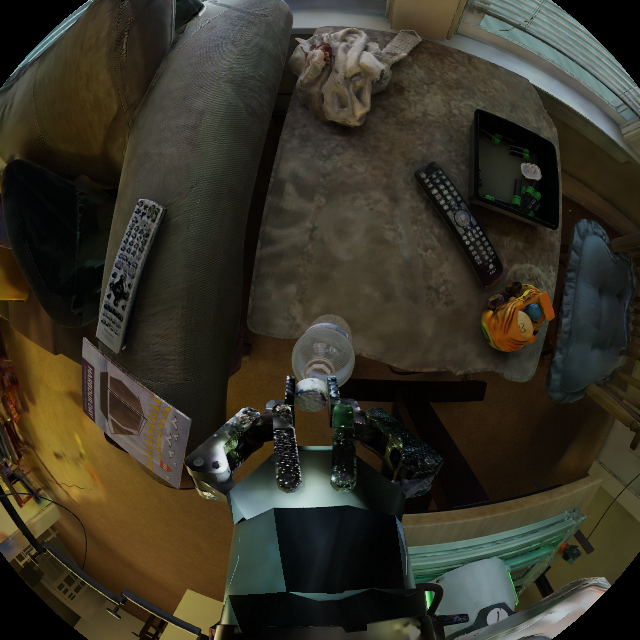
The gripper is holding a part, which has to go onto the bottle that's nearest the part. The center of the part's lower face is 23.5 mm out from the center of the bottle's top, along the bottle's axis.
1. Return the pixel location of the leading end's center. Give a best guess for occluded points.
(311, 391)
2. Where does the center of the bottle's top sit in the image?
(318, 378)
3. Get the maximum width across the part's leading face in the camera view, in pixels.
35 px
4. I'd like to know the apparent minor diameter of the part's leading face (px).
25 px
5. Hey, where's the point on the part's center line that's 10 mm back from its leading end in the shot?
(311, 400)
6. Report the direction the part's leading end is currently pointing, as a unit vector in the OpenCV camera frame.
[-0.04, -0.47, 0.88]
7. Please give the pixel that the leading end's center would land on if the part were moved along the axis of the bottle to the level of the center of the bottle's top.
(314, 380)
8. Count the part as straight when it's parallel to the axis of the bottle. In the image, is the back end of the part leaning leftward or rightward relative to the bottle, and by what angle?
Rightward, 12°
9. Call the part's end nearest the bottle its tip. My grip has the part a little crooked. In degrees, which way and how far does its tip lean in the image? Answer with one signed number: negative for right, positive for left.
12°
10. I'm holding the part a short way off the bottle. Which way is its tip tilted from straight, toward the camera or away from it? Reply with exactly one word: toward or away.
toward
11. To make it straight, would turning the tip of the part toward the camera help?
No
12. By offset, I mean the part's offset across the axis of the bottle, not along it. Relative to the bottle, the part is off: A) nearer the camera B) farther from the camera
B
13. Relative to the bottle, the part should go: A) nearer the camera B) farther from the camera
A
